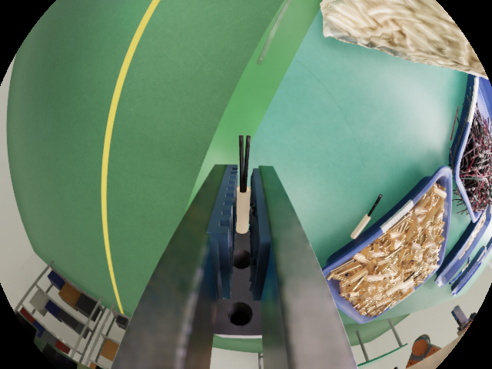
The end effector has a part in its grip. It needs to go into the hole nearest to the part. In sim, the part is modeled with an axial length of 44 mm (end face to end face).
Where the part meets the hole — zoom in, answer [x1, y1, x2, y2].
[180, 160, 300, 280]
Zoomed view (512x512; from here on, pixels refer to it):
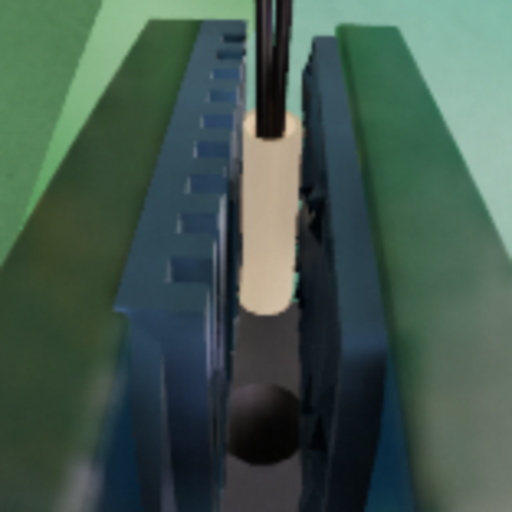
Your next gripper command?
Tilt the part's rear end 7.0° nearer to the camera, pivoting on its leading end. Shift the part 4.4 mm nearer to the camera. Then guide it straight in.
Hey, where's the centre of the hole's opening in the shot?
(262, 423)
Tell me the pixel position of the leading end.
(264, 302)
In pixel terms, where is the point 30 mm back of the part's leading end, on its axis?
(272, 55)
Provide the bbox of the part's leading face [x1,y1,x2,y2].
[238, 283, 291, 322]
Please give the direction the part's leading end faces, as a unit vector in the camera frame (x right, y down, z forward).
[-0.03, 0.84, 0.54]
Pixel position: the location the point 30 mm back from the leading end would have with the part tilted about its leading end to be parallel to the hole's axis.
(269, 80)
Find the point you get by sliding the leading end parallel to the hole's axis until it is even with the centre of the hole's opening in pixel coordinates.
(263, 392)
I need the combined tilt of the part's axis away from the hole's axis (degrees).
7.0°
